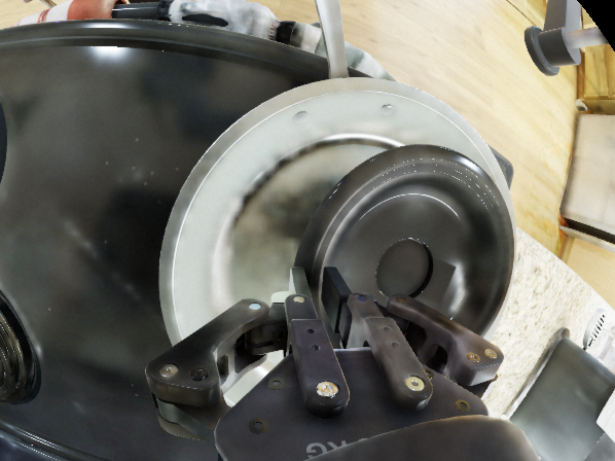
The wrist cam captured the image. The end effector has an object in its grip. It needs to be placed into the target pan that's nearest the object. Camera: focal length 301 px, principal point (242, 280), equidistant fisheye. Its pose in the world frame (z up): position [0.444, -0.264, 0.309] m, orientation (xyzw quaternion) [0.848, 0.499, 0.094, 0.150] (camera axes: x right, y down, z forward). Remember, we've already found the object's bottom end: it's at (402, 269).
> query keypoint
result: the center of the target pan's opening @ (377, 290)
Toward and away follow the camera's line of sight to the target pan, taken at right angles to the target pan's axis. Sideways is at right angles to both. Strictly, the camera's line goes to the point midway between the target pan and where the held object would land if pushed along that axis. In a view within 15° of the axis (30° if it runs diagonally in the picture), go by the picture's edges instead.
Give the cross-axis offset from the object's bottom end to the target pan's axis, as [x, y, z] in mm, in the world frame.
[6.1, -24.5, 0.0]
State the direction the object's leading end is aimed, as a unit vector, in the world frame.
[-0.02, 0.00, -1.00]
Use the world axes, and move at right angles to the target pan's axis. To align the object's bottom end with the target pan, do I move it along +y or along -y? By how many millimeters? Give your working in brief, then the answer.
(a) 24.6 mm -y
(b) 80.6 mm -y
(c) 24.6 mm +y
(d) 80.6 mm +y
Move toward the bottom of the picture ≈ 24.5 mm, along [0.48, -0.88, 0.00]
Move to the far side ≈ -6.3 mm, along [0.88, 0.48, 0.00]
y: 24.5 × -0.88 + -6.3 × 0.48 = -24.6 mm
So: a
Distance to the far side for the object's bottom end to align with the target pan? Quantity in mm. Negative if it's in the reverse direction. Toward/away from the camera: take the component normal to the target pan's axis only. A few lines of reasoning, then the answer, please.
Leading end at (402, 269), target pan at (377, 290)
Gap along the axis ≈ 1.7 mm
Pushed straight in, it lands at (401, 268)
Its miss has a component of 6.8 px to the far side
Scale that way ≈ 1.07 px/mm
Offset = 6.8 / 1.07 = 6.4 mm
So: -6.4
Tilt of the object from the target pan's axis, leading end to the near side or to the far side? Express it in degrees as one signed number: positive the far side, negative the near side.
-1
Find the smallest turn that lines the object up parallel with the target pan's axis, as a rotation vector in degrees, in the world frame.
[0, -1, 0]
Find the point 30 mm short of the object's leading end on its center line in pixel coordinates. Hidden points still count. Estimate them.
(423, 284)
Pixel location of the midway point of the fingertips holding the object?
(311, 282)
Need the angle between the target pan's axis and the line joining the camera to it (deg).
34°
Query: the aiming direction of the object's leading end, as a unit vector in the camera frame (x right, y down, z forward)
[-0.02, -0.37, 0.93]
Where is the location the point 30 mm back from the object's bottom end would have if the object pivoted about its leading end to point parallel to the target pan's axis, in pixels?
(423, 283)
